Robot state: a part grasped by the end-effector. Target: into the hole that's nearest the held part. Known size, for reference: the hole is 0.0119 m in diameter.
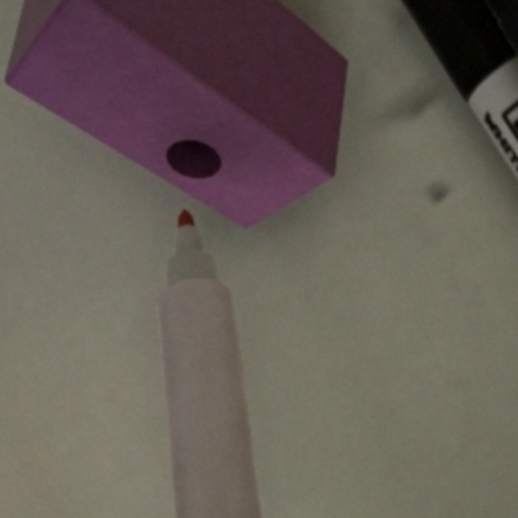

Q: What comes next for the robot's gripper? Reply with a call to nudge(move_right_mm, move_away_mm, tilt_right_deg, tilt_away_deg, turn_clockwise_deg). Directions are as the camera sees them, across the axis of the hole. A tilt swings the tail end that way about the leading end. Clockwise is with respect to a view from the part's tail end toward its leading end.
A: nudge(0.1, 0.7, -12, 11, 0)
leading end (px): (184, 211)
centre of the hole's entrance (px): (193, 160)
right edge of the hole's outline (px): (221, 165)
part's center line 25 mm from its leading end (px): (195, 309)
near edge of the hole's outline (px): (197, 140)
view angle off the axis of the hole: 52.6°
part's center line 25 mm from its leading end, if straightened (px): (166, 320)
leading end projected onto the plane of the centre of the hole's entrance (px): (193, 157)
